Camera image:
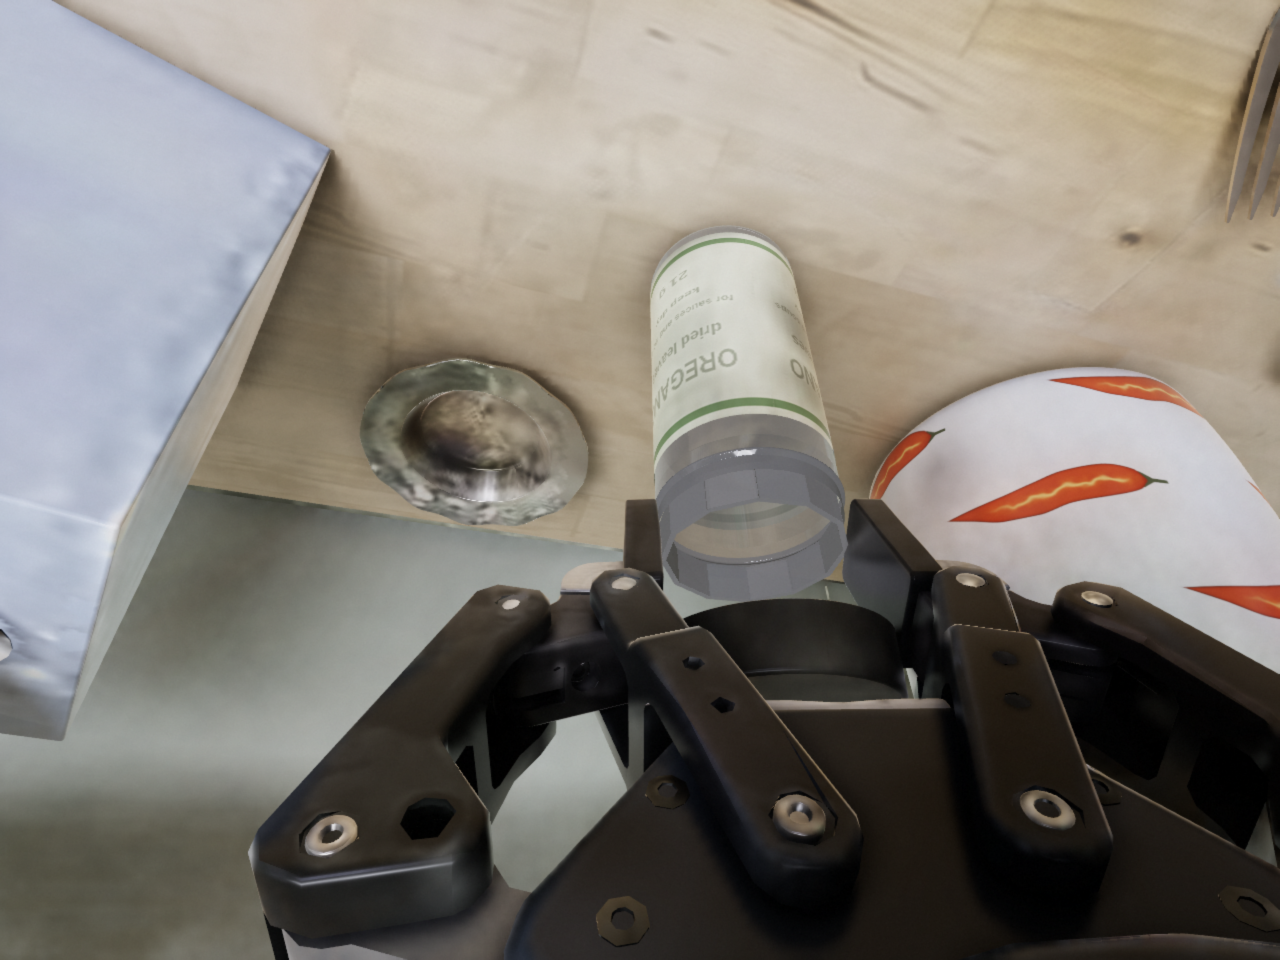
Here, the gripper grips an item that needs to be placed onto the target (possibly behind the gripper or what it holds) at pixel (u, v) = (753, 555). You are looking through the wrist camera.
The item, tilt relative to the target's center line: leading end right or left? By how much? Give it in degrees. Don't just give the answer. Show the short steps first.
Leading end at (770,647)
10 mm back along its center line: (776,695)
If it were straight, that would be at (777,693)
The difference has a component of 1.3 px left
At about 5.05 px/mm, that's 1.3 / 5.05 = 0.3 mm
Its tail end leans asin(0.3 / 10) = 2° that way, so its leading end points right
=> 2° right

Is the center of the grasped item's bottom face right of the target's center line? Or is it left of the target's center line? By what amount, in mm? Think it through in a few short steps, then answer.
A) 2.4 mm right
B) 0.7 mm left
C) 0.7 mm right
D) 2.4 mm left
Leading end at (770,647), target at (753,555)
Gap along the axis ≈ 26.7 mm
Pushed straight on, it lands at (754,541)
Its miss has a component of 3.0 px right
Scale that way ≈ 4.3 px/mm
Offset = 3.0 / 4.3 = 0.7 mm
=> C

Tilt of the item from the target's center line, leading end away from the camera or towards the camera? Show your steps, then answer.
Leading end at (770,647)
10 mm back along its center line: (776,695)
If it were straight, that would be at (777,693)
The difference has a component of 2.1 px away from the camera
At about 1.99 px/mm, that's 2.1 / 1.99 = 1.1 mm
Its tail end leans asin(1.1 / 10) = 6° that way, so its leading end points towards the camera
=> Towards

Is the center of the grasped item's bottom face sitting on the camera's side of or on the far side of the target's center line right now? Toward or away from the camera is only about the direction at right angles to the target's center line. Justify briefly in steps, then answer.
Leading end at (770,647), target at (753,555)
Gap along the axis ≈ 26.7 mm
Pushed straight on, it lands at (754,541)
Its miss has a component of 13.8 px towards the camera
Scale that way ≈ 2.35 px/mm
Offset = 13.8 / 2.35 = 5.9 mm
=> Camera's side

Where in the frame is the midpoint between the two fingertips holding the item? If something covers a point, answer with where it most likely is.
(748,533)

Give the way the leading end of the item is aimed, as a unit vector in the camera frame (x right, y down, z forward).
[-0.02, -0.84, 0.55]

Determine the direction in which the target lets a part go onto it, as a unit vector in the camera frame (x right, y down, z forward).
[-0.02, -0.77, 0.63]

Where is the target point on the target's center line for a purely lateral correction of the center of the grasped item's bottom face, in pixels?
(768,659)
